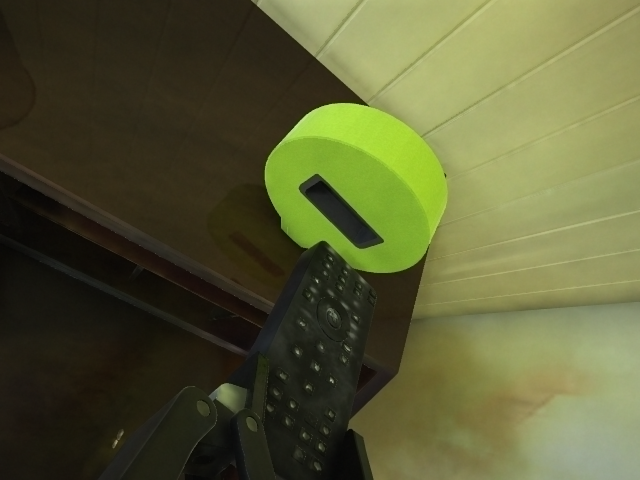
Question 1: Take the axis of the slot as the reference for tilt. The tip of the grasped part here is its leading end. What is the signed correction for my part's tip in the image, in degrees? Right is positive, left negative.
6.1°

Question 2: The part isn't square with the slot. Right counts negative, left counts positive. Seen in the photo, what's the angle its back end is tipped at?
-6.1°

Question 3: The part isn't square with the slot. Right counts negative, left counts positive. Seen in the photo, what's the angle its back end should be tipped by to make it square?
6.1°

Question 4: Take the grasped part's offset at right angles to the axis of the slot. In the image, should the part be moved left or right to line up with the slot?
Left

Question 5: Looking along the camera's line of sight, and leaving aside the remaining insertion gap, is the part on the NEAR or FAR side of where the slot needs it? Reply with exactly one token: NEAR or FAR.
FAR

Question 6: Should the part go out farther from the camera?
No

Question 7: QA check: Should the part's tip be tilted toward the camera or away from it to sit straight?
The tip should be tilted 20.0° toward the camera.

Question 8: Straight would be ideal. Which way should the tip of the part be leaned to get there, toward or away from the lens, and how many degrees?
Toward the lens, 20.0°
